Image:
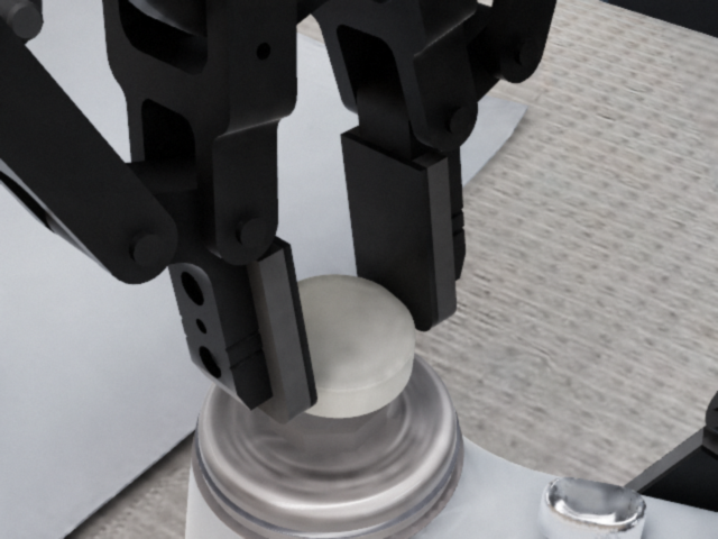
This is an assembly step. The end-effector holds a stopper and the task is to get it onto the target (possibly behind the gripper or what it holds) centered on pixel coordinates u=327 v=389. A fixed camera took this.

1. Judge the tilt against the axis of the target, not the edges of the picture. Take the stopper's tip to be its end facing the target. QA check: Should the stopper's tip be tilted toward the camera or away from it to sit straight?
The tip should be tilted 4° toward the camera.
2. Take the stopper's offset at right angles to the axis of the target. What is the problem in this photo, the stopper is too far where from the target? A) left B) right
B
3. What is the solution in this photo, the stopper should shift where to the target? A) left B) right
A
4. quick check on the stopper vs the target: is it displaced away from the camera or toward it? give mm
away from the camera, 2 mm
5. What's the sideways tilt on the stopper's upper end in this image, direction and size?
Right, 3°
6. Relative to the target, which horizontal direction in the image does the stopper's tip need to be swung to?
Right
